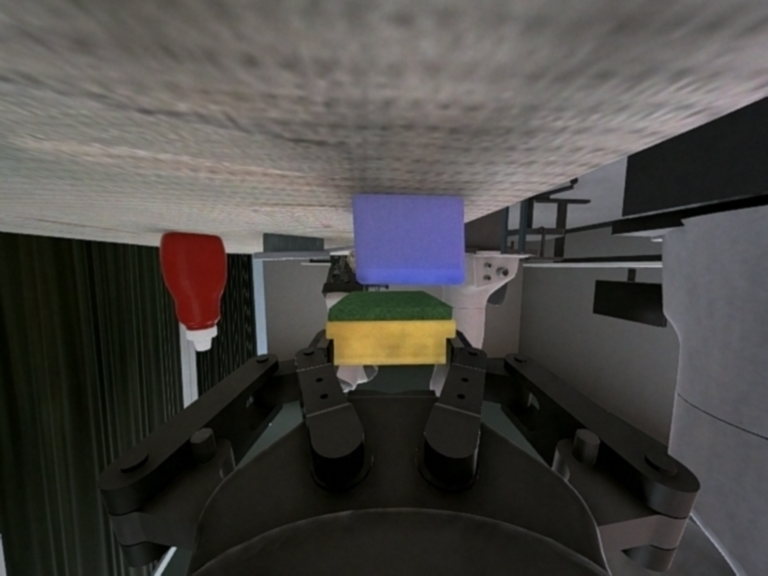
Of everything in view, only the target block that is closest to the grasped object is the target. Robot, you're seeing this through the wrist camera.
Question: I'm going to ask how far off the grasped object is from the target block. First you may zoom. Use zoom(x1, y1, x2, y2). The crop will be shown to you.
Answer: zoom(220, 210, 530, 520)
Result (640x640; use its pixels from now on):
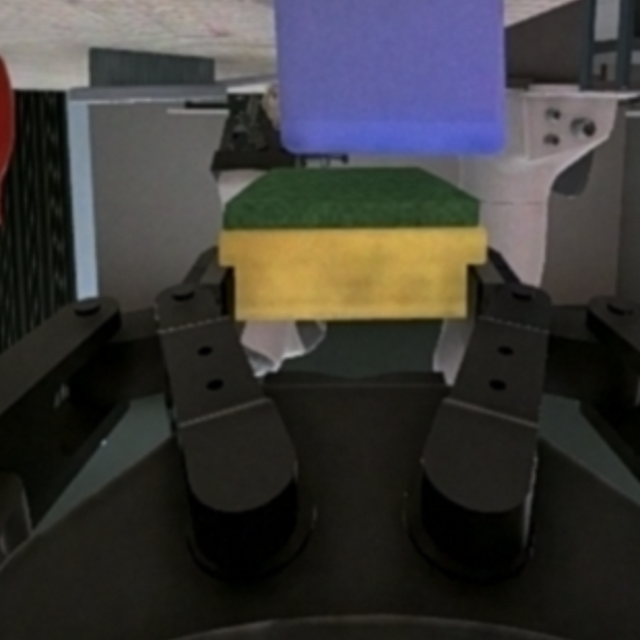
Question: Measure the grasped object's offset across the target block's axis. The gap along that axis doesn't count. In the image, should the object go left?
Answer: No
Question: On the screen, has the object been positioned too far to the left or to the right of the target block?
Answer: It has been positioned too far to the left.
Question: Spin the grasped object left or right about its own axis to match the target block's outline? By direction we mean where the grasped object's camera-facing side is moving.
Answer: right
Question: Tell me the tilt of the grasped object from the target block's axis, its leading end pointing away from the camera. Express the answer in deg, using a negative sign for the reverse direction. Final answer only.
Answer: 0
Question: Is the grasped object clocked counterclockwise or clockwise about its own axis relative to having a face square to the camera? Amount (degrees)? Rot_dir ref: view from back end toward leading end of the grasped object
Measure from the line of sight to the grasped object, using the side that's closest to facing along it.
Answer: 1° clockwise
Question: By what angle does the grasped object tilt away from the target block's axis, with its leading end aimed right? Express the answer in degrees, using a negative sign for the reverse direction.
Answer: -1
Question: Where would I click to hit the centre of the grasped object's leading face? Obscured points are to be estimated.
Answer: (347, 179)
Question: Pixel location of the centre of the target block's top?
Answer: (384, 149)
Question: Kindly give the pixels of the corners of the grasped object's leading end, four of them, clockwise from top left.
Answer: (220, 203), (270, 168), (419, 166), (484, 200)
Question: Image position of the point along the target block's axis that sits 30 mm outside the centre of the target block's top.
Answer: (382, 228)
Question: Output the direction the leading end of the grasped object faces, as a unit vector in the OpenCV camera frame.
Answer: [-0.01, -1.00, -0.08]
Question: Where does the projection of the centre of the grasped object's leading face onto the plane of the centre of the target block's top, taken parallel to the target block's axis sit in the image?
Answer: (348, 150)
